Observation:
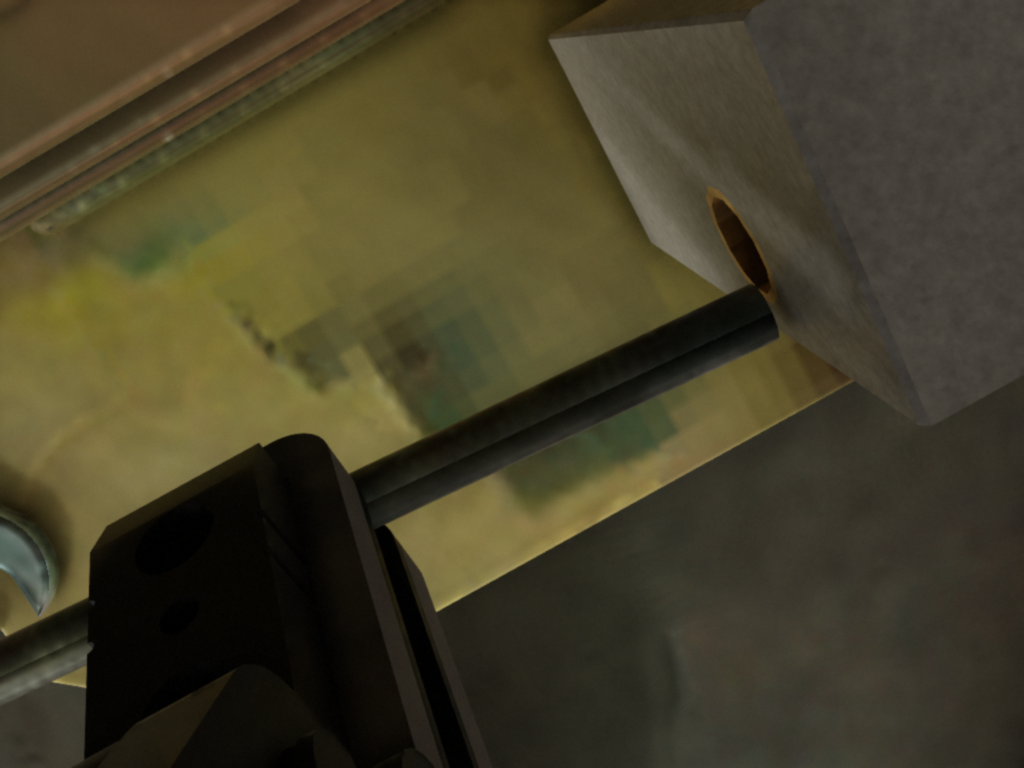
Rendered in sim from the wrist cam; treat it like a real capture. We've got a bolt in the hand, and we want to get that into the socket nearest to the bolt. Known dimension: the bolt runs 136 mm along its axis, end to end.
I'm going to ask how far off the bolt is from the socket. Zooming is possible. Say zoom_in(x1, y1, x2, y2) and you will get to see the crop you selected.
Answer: zoom_in(510, 70, 1000, 560)
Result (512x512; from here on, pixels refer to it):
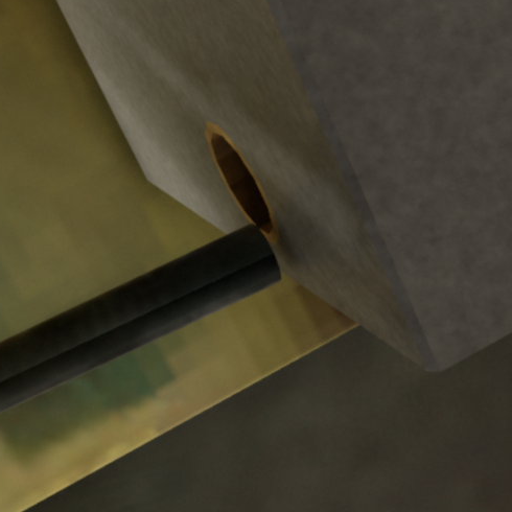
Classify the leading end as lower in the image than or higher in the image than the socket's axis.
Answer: Lower
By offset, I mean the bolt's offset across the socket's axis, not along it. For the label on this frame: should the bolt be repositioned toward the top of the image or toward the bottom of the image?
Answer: Top
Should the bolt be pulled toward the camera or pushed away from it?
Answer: pushed
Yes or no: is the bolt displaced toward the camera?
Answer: Yes
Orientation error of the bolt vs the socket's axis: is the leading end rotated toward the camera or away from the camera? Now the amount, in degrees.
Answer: 0 degrees
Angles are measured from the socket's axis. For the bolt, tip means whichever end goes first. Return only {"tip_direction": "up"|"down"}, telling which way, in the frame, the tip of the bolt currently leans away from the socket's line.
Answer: {"tip_direction": "down"}
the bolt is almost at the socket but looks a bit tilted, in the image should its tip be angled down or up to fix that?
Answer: its tip should be angled up.
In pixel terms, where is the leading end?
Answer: (265, 252)
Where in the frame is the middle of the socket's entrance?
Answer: (241, 183)
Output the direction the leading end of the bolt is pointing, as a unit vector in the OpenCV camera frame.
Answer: [0.90, -0.43, -0.04]
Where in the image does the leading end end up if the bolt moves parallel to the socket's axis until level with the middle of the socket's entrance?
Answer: (282, 243)
